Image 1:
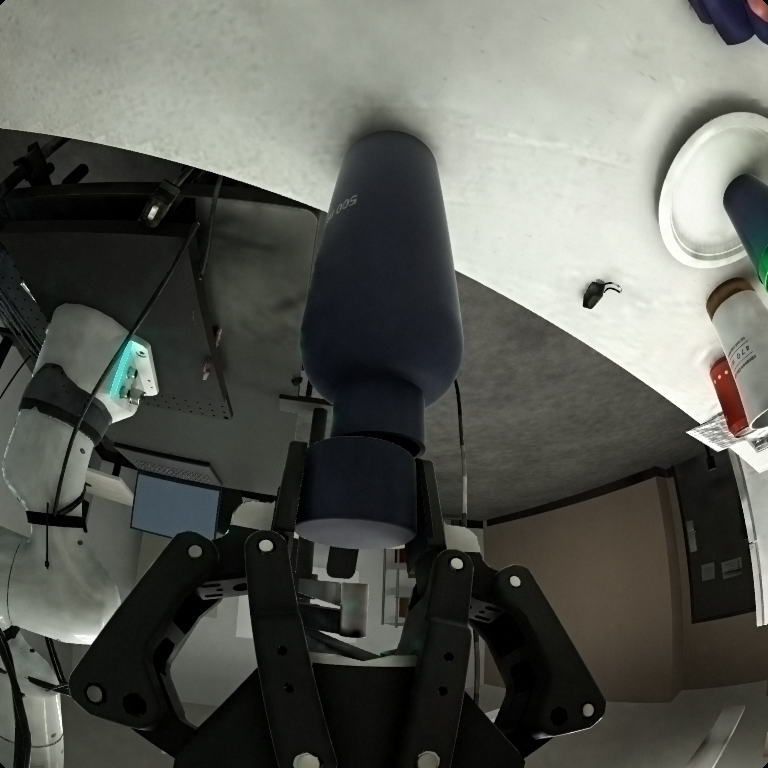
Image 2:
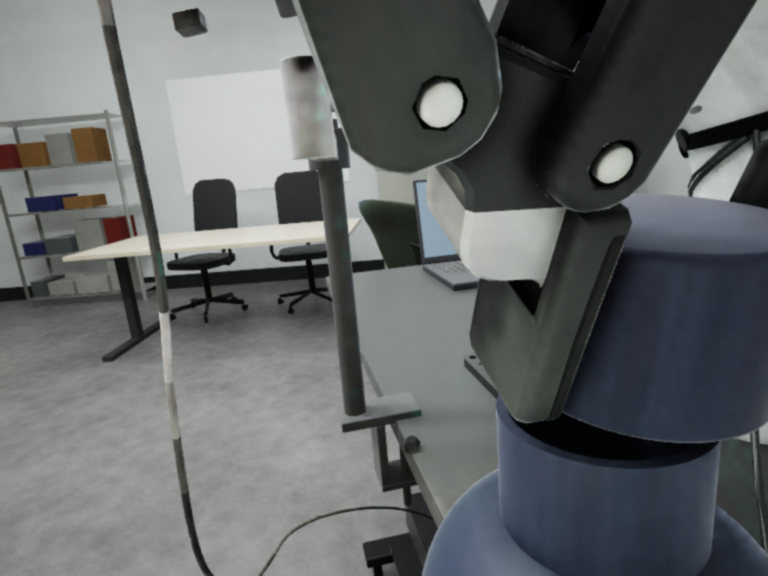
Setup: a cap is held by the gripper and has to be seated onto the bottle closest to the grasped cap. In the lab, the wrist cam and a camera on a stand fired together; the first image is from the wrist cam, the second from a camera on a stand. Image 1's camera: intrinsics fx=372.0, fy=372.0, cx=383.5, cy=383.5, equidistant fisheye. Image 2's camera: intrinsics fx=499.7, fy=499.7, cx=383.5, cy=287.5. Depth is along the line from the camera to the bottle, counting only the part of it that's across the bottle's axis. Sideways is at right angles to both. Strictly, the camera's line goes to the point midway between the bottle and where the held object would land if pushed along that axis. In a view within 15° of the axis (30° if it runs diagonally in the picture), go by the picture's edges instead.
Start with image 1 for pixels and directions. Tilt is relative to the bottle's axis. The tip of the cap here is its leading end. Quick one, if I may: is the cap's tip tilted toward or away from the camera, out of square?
Away
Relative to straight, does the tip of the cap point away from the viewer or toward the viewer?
away
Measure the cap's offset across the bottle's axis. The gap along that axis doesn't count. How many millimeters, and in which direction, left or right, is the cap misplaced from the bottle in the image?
6.7 mm, left
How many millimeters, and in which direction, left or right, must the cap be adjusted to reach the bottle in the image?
6.7 mm, right
